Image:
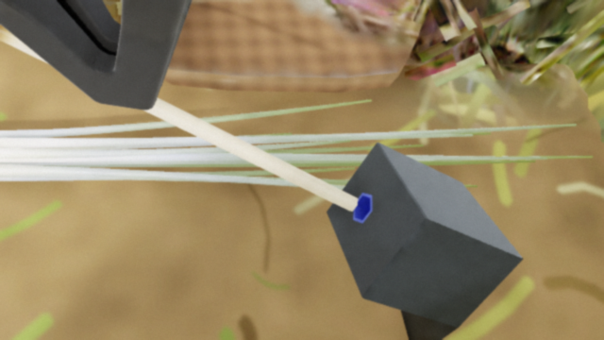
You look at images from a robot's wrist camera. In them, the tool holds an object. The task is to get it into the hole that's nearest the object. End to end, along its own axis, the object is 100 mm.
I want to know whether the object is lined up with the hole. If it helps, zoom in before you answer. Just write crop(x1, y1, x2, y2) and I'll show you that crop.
crop(250, 150, 390, 290)
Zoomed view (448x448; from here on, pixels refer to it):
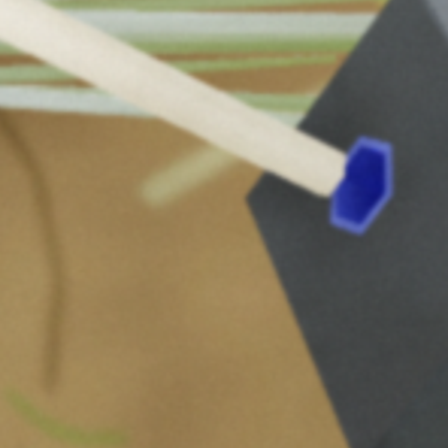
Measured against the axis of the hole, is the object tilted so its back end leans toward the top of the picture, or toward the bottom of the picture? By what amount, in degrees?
4° up
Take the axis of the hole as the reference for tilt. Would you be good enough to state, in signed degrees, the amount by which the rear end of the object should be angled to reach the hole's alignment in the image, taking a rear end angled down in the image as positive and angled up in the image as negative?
+4°
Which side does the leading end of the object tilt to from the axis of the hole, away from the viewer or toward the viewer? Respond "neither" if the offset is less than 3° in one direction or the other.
Toward
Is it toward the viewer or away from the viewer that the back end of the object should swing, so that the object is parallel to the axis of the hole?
Toward
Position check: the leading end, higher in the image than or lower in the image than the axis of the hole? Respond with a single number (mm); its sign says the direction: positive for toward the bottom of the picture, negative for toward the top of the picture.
0.1
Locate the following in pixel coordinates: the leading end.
(330, 173)
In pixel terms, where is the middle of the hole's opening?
(361, 184)
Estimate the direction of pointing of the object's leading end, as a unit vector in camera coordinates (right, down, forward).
[0.83, 0.41, 0.38]
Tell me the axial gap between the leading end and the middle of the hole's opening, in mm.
3.5
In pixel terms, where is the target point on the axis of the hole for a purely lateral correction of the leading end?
(331, 172)
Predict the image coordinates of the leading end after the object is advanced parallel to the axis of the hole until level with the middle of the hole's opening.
(360, 185)
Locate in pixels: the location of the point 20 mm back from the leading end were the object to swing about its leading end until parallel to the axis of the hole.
(149, 101)
